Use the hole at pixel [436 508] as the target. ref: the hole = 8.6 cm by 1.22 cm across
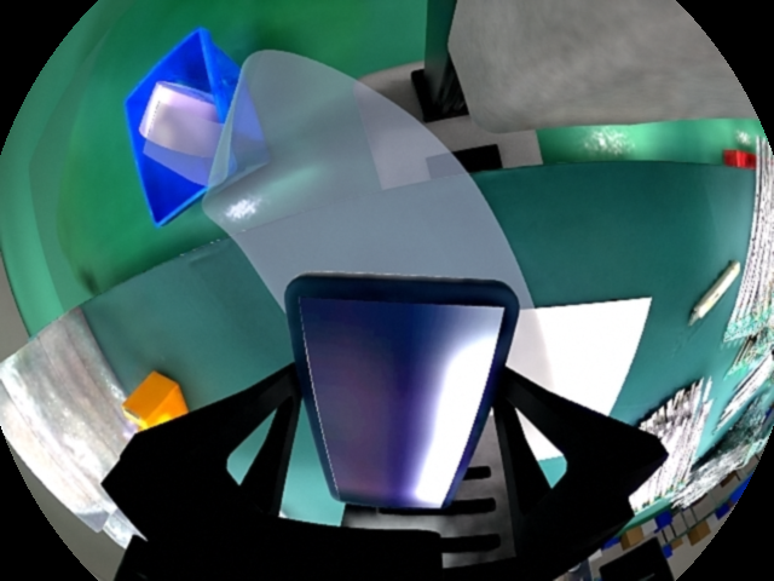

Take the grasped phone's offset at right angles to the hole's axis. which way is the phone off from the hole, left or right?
left
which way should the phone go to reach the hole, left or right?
right
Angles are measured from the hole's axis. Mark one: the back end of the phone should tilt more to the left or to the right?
left
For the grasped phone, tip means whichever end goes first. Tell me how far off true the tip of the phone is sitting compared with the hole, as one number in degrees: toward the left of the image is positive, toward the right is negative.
5°
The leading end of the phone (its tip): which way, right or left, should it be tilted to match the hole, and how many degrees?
Right, 5°
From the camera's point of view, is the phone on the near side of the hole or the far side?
The far side.
